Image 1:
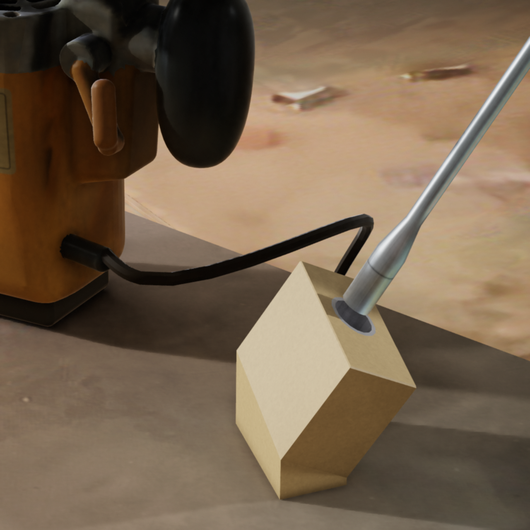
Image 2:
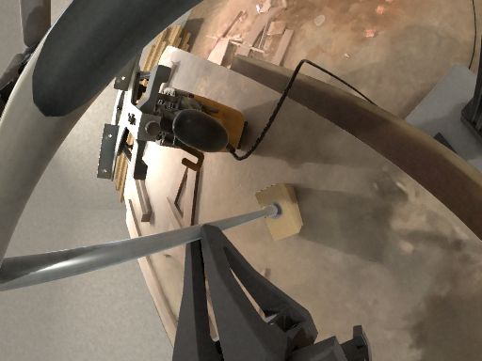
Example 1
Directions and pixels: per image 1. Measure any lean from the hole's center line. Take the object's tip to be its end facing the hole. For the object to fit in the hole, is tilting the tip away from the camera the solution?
Yes

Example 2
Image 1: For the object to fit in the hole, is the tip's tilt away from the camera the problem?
No

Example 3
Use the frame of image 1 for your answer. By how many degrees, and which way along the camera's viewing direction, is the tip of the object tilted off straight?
3° toward the camera

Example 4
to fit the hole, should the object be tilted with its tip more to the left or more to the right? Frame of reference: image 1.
left

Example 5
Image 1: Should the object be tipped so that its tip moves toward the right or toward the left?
Its tip should move toward the left.

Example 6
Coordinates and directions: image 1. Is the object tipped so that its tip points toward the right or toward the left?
Its tip points toward the right.

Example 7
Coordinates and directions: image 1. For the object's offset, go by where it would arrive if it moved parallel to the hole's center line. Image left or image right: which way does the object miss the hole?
Image left
